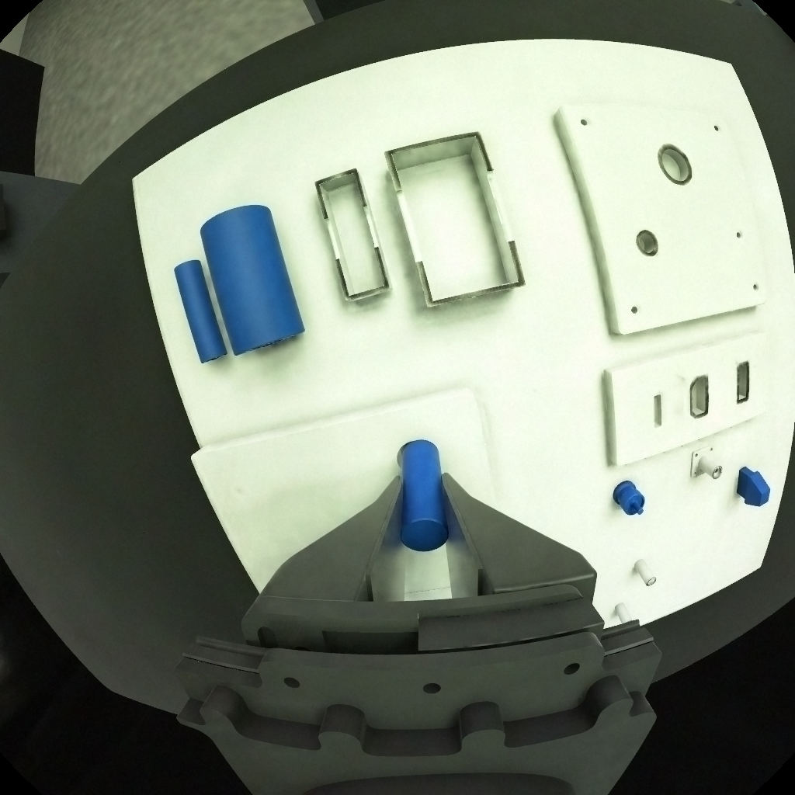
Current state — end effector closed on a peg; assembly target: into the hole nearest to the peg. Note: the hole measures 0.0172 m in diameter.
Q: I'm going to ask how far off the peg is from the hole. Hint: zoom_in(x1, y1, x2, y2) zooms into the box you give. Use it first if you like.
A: zoom_in(320, 380, 480, 540)
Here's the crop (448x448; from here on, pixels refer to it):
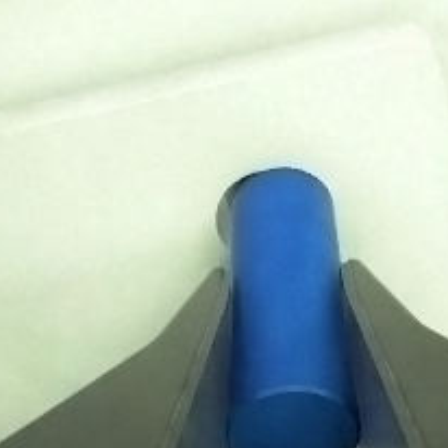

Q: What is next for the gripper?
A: Tilt the peg's tail end 4° left and 8° to the near side, pivoting on its leading end. Shift the peg 2 mm left and 4 mm to the far side. Then slide it straight in.

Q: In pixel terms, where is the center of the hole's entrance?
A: (270, 221)

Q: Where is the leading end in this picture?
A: (282, 209)

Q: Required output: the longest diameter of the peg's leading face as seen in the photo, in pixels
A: 102 px

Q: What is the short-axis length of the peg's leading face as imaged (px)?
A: 85 px

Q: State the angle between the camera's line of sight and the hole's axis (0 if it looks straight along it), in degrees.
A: 25°

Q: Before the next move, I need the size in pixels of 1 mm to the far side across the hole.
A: 5.7

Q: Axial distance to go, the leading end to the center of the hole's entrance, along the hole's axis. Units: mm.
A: 4 mm

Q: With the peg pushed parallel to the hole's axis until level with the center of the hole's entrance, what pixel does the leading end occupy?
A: (283, 198)

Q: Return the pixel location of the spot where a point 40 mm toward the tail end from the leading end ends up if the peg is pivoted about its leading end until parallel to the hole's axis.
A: (271, 346)

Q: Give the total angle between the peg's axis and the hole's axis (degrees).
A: 9°
